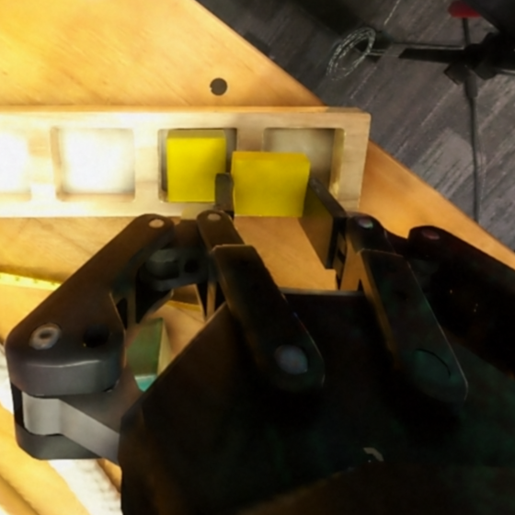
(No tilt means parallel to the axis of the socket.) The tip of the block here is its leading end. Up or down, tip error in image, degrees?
Up 4°
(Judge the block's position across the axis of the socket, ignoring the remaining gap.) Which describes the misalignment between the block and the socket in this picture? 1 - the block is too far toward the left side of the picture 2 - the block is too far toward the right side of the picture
1
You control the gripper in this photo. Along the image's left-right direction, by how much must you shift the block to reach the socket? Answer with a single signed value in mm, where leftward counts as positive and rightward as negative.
-20.2 mm
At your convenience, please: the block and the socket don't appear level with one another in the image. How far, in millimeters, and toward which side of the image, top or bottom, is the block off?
Toward the bottom, 1.1 mm
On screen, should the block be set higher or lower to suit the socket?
higher
